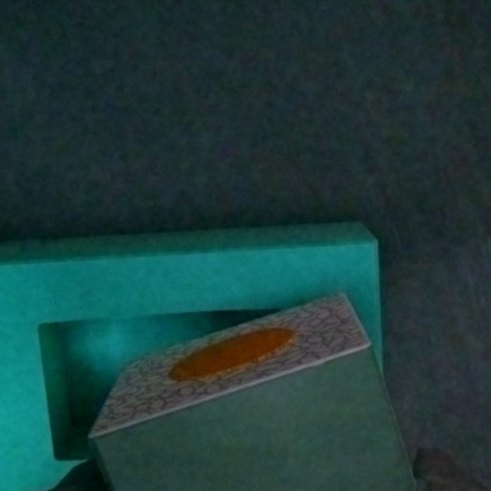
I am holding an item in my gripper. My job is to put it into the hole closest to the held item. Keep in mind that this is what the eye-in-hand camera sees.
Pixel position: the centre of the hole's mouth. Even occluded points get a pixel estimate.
(167, 385)

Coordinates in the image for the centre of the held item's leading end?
(254, 385)

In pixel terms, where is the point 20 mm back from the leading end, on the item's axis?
(257, 424)

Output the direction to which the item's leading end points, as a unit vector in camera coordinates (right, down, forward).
[-0.11, -0.25, 0.96]

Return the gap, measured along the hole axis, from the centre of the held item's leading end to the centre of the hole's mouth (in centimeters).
0.50

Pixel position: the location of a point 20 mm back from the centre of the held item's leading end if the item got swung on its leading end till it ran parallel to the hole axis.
(255, 423)

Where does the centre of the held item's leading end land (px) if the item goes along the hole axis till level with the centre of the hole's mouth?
(254, 377)

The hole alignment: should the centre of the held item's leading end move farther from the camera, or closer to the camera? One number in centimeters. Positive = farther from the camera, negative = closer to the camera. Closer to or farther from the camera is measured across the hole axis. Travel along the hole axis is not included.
0.31

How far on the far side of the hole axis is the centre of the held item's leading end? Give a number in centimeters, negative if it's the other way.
-0.31

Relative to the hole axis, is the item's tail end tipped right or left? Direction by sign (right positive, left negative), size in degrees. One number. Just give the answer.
1

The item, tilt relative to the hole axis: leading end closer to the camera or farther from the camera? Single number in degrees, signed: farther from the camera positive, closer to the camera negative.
0

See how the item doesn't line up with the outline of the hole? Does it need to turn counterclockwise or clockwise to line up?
clockwise

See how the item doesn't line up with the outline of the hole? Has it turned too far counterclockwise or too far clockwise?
counterclockwise
